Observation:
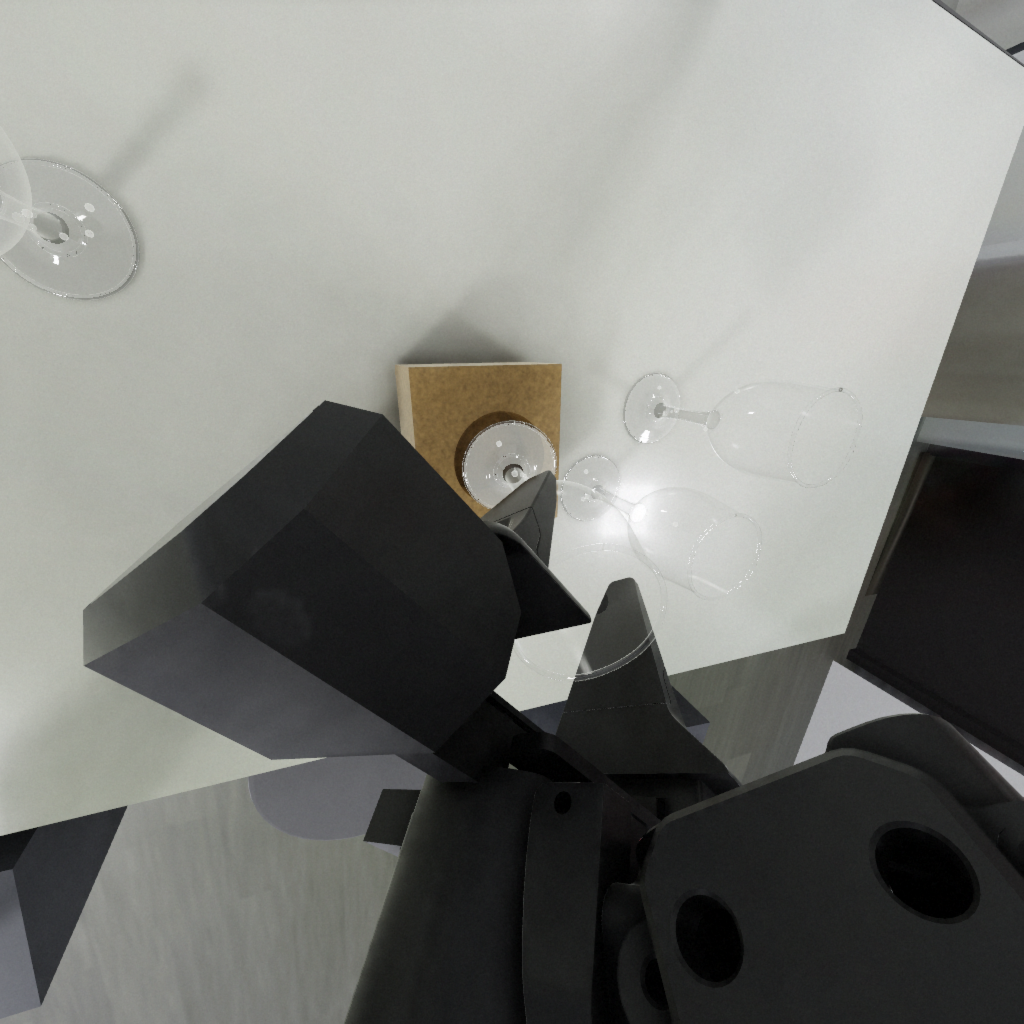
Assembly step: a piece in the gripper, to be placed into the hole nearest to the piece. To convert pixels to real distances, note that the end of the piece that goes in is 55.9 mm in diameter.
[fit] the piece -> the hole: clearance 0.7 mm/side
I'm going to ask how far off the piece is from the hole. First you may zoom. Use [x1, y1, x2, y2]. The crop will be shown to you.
[350, 320, 800, 770]
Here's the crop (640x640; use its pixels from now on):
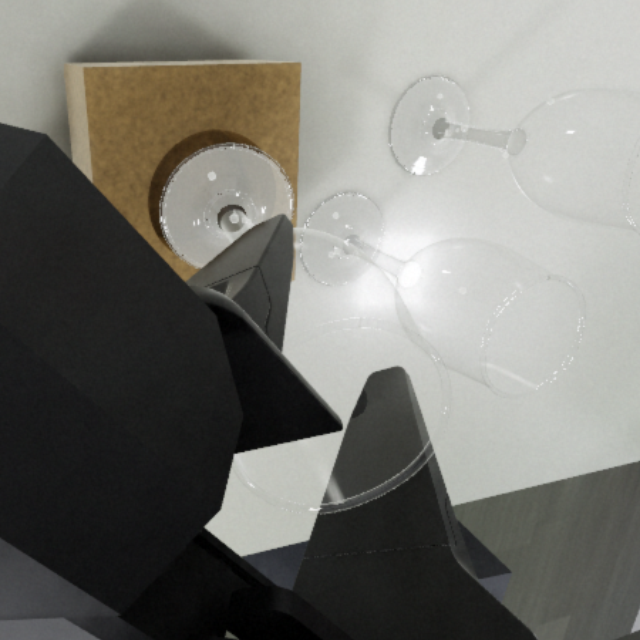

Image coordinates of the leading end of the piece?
[227, 209]

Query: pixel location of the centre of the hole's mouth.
[214, 199]

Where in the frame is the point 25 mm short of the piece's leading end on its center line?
[238, 231]

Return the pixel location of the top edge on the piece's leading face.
[228, 141]

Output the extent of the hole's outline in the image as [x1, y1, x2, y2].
[148, 129, 275, 263]

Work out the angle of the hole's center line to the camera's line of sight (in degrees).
24°

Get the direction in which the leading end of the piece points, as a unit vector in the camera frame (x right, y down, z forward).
[-0.17, -0.42, 0.89]

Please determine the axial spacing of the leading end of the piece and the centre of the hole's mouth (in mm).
9 mm

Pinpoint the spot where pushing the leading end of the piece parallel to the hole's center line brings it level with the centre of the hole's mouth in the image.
[219, 204]

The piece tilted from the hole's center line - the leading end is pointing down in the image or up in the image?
up

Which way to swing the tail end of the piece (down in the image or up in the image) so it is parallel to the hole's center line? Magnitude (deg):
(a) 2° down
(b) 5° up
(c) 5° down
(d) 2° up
b

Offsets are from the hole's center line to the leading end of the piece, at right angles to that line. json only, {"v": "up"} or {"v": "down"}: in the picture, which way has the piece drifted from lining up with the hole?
{"v": "down"}

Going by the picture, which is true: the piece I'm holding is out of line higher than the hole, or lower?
lower
